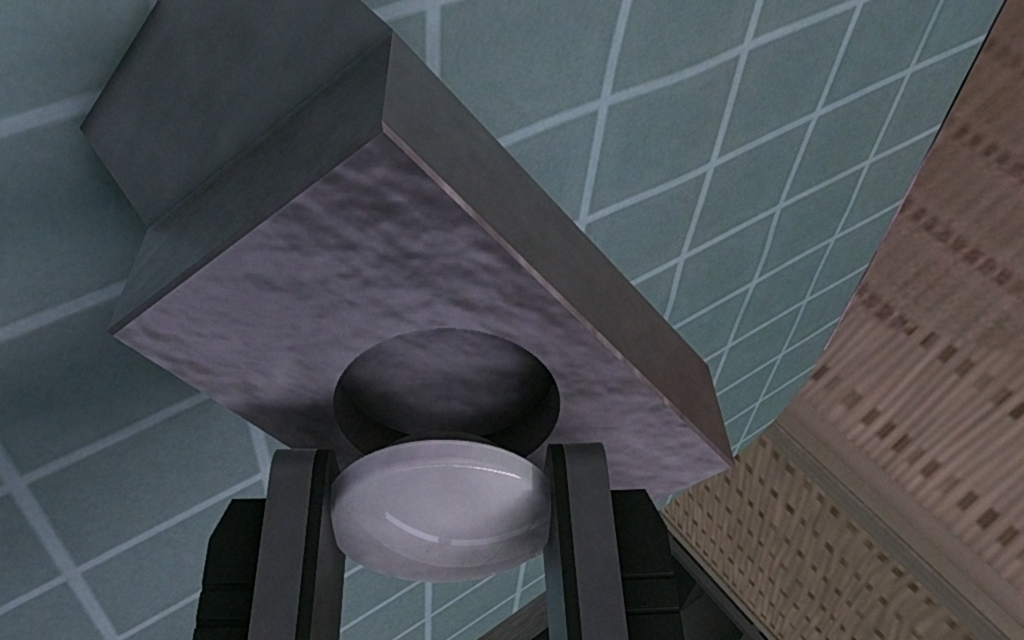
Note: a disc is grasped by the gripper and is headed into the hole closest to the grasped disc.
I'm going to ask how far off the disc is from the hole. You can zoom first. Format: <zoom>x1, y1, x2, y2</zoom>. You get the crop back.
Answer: <zoom>270, 210, 640, 580</zoom>
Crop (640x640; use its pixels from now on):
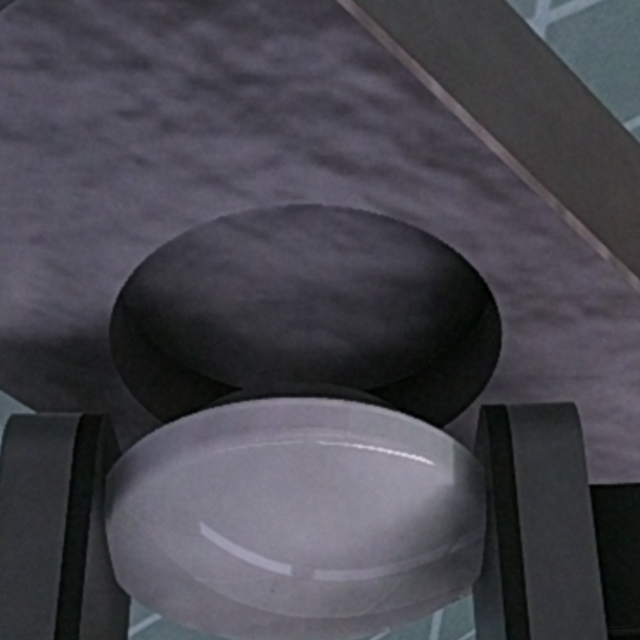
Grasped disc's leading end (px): (299, 457)
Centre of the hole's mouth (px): (307, 345)
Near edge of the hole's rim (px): (309, 204)
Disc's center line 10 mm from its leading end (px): (297, 572)
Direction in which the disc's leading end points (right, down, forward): [-0.04, -0.72, 0.69]
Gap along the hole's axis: 6.3 mm
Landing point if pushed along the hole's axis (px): (300, 393)
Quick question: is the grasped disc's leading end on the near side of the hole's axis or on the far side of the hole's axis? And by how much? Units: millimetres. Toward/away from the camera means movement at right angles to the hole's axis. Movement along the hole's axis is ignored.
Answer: Far side, 5.8 mm
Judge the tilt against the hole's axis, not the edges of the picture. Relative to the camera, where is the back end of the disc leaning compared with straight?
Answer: Away from the camera
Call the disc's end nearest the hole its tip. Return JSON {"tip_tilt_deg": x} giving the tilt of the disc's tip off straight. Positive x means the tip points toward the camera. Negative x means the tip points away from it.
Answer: {"tip_tilt_deg": 3}
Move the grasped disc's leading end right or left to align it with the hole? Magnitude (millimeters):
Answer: Right, 0.5 mm
